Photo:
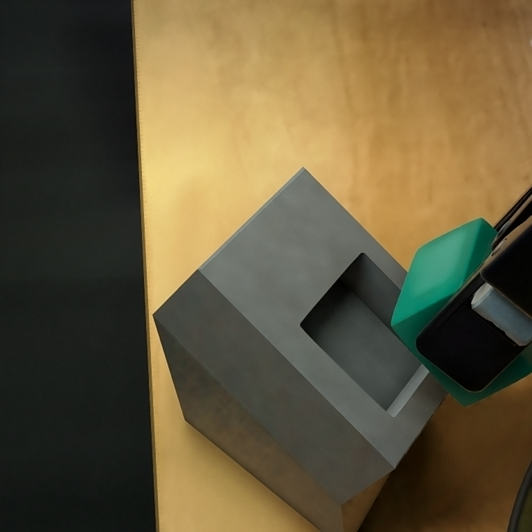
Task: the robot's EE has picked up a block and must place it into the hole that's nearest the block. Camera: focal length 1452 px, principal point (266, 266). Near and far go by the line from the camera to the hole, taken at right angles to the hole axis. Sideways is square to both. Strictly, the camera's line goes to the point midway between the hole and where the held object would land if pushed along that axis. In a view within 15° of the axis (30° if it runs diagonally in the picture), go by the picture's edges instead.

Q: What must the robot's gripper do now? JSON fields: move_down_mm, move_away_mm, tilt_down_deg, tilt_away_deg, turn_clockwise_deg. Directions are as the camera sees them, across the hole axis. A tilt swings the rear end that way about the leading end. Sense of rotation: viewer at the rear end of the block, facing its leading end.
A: {"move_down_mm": -9.4, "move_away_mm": -6.0, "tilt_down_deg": -11, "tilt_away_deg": -10, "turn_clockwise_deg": 10}

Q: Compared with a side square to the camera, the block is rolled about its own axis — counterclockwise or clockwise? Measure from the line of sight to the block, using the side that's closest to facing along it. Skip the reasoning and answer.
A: counterclockwise
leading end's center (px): (438, 327)
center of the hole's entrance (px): (377, 333)
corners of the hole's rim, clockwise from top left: (362, 250), (451, 341), (392, 420), (297, 324)
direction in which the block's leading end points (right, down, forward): [-0.71, 0.39, 0.58]
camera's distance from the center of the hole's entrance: 40.7 cm
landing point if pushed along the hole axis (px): (409, 350)
